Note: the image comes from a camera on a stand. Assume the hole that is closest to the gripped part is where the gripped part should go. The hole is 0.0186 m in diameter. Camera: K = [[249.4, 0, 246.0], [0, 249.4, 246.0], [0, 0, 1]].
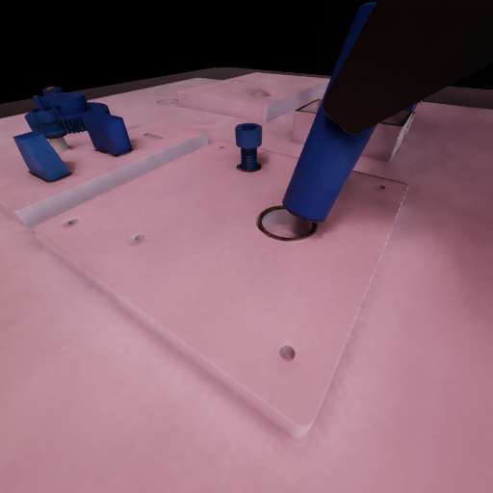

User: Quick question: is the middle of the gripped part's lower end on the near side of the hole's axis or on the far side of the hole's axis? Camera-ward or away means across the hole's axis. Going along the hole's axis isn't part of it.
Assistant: near side

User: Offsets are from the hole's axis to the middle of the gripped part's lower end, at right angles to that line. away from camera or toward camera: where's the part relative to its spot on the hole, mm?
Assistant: toward camera, 4 mm

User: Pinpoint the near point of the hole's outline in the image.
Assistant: (284, 237)

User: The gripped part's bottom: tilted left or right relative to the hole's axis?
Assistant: left

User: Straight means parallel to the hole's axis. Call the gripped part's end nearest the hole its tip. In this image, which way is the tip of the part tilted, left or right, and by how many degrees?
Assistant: Left, 15 degrees

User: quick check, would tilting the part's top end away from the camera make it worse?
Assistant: yes

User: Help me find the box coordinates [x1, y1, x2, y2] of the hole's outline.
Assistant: [261, 207, 312, 237]

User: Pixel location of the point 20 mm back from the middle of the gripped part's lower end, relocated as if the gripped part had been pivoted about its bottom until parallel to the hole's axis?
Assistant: (313, 149)

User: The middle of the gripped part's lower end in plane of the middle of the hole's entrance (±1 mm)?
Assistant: no

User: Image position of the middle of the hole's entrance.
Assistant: (286, 221)

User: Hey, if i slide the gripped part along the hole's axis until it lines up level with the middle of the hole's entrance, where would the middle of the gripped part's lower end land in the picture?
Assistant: (300, 230)

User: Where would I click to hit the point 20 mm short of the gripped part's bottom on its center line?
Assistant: (331, 149)

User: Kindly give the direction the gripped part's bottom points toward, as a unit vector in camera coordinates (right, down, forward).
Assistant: [-0.27, 0.78, 0.57]

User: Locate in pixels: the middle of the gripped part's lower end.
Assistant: (303, 210)

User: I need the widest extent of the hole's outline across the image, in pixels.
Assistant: 51 px

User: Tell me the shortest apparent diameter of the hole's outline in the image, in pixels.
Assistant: 30 px

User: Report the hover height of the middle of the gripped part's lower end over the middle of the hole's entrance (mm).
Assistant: 9 mm
